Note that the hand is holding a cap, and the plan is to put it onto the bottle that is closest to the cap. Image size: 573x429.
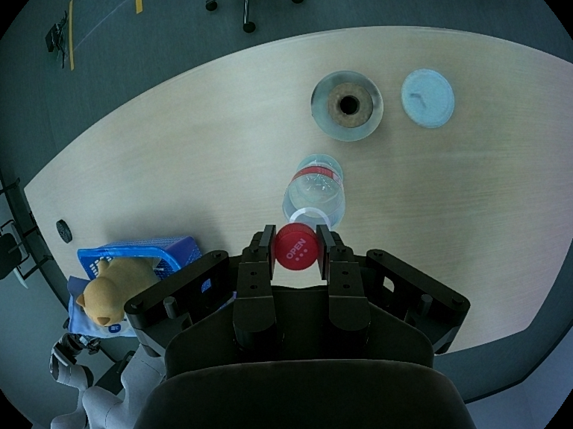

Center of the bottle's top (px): (309, 226)
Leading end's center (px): (296, 242)
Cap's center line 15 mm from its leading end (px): (296, 252)
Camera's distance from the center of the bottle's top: 17.6 cm
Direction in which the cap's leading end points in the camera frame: [0.02, -0.29, 0.96]
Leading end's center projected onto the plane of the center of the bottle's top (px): (300, 226)
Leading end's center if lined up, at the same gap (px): (306, 243)
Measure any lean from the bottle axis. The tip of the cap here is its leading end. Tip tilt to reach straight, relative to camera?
11.1° toward the camera.
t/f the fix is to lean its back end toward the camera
false
